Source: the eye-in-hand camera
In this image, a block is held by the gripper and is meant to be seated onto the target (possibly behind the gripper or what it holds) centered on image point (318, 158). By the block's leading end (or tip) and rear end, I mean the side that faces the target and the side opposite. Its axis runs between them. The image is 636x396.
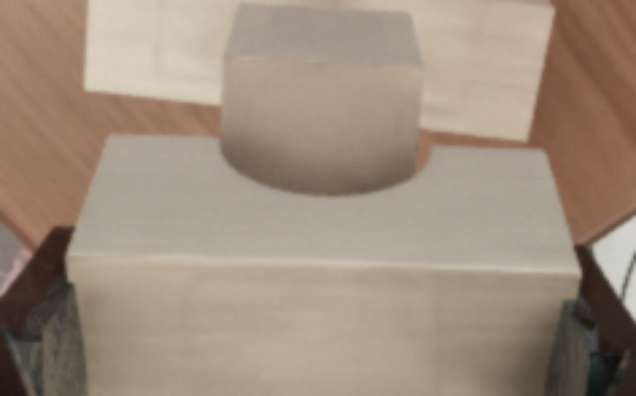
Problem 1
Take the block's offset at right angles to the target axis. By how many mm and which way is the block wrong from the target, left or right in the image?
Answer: 1.1 mm right
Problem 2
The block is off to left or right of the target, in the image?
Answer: Right
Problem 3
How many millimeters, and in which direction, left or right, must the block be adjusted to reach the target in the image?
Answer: 1.1 mm, left
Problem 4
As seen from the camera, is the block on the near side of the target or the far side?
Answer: far
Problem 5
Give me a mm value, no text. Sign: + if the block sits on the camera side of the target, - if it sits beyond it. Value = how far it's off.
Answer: -8.3
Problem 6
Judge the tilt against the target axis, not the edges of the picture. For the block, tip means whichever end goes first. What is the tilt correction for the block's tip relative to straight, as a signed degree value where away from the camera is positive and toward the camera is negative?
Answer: +9°
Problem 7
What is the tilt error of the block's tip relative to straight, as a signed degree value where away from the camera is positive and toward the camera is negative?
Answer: -9°
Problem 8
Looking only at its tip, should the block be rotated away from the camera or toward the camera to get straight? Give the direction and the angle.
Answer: Away from the camera, 9°
